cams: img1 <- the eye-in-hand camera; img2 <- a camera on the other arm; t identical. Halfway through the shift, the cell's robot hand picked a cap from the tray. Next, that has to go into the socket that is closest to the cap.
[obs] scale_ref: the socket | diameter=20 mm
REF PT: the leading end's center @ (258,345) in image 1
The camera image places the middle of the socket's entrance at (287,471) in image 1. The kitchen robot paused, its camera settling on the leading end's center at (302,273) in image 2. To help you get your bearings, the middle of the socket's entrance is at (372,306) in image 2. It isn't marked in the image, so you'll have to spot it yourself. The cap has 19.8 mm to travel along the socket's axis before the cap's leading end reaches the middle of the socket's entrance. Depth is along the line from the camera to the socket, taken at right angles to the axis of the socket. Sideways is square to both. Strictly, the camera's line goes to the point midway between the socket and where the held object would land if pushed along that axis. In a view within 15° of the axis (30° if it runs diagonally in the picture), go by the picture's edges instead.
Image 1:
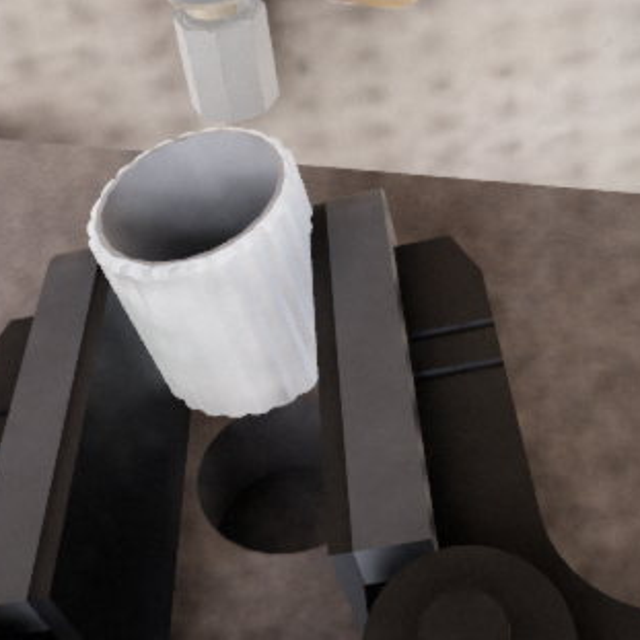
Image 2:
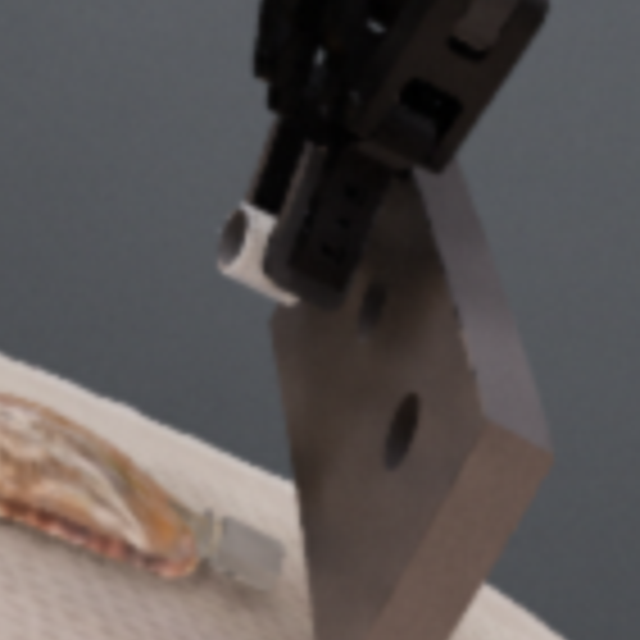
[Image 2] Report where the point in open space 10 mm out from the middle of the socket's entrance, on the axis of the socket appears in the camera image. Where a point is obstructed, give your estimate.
(337,288)

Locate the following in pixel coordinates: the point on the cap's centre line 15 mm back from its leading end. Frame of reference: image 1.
(209,238)

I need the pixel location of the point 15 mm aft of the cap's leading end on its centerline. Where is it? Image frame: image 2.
(251,247)

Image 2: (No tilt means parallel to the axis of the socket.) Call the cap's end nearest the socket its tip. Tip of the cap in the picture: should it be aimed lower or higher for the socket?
higher

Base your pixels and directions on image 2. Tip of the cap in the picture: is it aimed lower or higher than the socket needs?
lower

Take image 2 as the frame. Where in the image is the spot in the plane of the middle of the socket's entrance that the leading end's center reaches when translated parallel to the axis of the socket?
(372,307)

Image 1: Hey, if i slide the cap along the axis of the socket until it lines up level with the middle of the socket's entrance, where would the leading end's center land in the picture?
(284,469)

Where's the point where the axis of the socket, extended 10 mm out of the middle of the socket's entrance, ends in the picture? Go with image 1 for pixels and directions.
(274,412)

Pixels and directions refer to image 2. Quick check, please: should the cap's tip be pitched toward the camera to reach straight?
Yes
